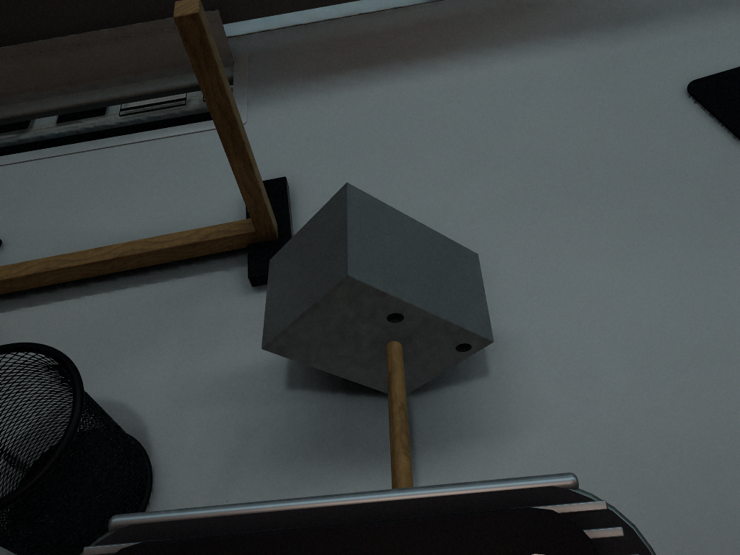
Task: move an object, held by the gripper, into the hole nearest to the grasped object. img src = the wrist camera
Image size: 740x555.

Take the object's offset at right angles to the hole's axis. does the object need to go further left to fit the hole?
no
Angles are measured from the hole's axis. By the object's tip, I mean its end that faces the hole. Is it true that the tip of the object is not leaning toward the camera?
Yes
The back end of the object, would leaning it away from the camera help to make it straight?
Yes
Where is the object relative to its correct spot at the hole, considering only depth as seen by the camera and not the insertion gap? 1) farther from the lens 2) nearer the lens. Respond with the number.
2
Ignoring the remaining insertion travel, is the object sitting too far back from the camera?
No.
